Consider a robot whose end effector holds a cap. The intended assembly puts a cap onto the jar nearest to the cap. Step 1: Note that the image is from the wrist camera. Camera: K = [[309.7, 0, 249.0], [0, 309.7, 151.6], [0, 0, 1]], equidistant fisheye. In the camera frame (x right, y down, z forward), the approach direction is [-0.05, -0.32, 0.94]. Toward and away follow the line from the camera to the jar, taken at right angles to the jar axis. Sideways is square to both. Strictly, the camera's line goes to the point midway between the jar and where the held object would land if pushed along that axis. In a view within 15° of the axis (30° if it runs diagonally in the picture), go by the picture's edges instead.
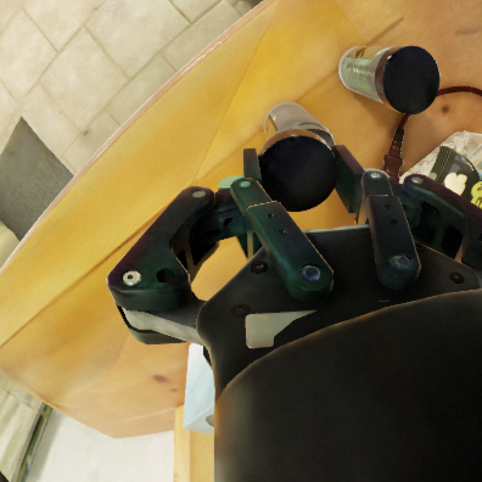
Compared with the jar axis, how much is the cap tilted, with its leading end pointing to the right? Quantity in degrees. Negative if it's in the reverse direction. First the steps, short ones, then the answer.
Leading end at (294, 166)
10 mm back along its center line: (297, 174)
If it were straight, that would be at (298, 173)
The difference has a component of 1.2 px to the left
At about 1.87 px/mm, that's 1.2 / 1.87 = 0.6 mm
Its rear end leans asin(0.6 / 10) = 3° that way, so its leading end points to the right
Final answer: 3
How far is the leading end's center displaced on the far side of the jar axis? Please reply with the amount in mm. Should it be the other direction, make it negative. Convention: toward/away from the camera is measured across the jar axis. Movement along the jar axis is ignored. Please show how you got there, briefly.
Leading end at (294, 166), jar at (307, 155)
Gap along the axis ≈ 21.8 mm
Pushed straight on, it lands at (288, 154)
Its miss has a component of 10.7 px nearer to the camera
Scale that way ≈ 1.46 px/mm
Offset = 10.7 / 1.46 = 7.3 mm
Final answer: -7.3
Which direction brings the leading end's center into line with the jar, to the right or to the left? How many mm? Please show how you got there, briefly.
Leading end at (294, 166), jar at (307, 155)
Gap along the axis ≈ 21.8 mm
Pushed straight on, it lands at (288, 154)
Its miss has a component of 16.0 px to the left
Scale that way ≈ 1.58 px/mm
Offset = 16.0 / 1.58 = 10.1 mm
Final answer: right, 10.1 mm
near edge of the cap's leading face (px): (275, 134)
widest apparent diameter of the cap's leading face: 78 px
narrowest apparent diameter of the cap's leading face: 71 px
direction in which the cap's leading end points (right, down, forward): [0.01, -0.35, 0.94]
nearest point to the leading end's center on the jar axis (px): (316, 167)
